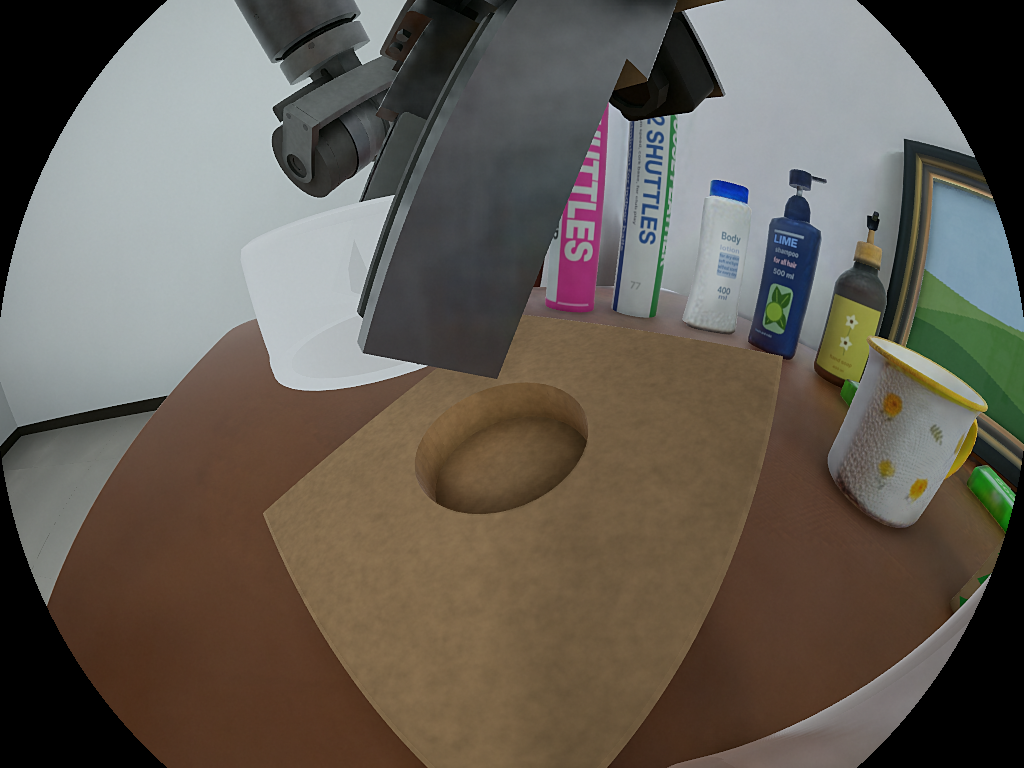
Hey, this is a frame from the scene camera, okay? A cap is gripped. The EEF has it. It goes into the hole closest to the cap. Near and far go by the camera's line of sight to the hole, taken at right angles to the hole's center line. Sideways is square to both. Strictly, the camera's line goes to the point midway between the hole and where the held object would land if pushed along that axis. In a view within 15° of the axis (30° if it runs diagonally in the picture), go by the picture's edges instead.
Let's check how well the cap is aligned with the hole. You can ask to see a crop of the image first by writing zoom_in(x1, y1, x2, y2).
zoom_in(230, 140, 780, 690)
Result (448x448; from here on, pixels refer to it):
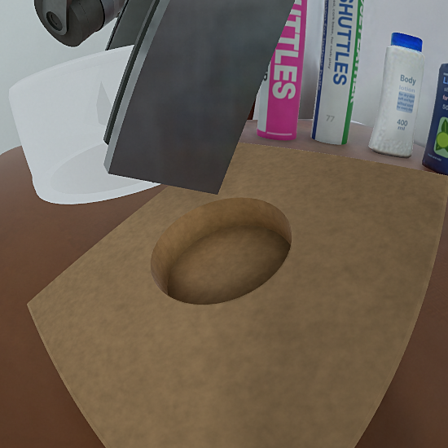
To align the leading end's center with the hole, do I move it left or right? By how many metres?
right, 0.0112 m
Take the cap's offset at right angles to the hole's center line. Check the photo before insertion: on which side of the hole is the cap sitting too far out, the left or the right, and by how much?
The left, 11.2 mm
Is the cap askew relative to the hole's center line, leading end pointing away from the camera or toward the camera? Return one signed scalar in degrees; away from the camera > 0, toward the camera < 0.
-2
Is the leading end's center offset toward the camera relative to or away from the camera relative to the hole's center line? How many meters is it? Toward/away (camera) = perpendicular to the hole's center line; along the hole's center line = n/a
toward, 0.0022 m
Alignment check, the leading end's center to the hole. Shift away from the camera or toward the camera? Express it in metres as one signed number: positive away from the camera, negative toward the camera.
0.0022
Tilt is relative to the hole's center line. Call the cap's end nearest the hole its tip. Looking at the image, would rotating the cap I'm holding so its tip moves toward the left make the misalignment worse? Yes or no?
Yes
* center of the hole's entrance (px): (217, 242)
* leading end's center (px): (126, 154)
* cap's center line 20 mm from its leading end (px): (105, 59)
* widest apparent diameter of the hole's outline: 147 px
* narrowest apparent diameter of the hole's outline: 99 px
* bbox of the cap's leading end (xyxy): [35, 125, 222, 204]
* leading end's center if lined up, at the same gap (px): (173, 130)
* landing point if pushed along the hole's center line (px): (183, 264)
